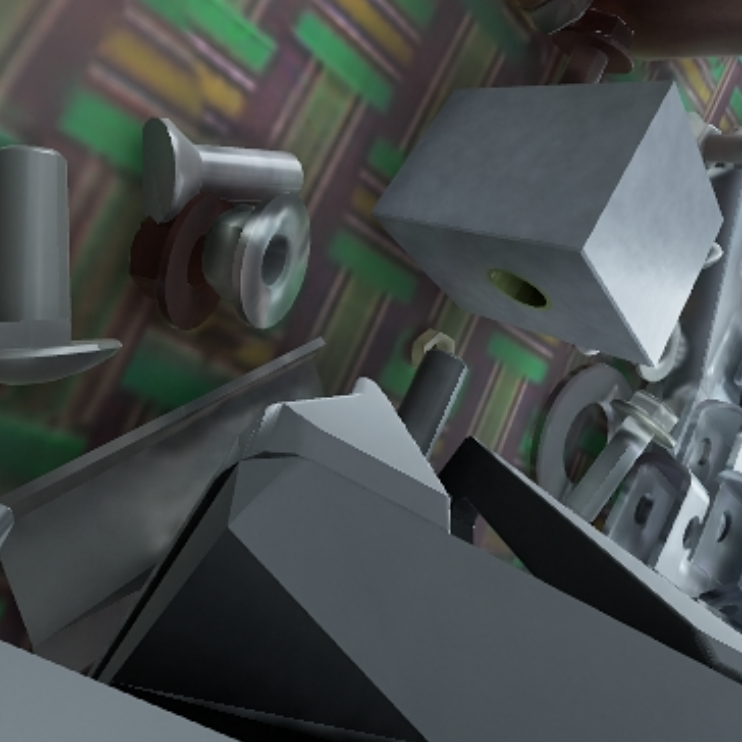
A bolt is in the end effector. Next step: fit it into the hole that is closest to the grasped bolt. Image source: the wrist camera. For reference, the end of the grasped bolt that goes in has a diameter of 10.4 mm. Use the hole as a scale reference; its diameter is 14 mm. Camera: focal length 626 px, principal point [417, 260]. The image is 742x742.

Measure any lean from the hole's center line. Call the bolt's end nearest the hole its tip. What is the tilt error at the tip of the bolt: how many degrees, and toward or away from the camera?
4° away from the camera
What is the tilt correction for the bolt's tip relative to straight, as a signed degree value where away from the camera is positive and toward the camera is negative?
-4°
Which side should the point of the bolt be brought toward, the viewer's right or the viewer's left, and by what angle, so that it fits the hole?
The viewer's right, 6°
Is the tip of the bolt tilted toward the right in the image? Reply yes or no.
no
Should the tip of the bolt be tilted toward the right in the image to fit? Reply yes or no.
yes
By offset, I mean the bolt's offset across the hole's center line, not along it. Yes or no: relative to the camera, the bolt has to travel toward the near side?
Yes
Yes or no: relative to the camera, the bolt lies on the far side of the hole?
Yes
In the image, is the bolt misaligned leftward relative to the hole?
Yes
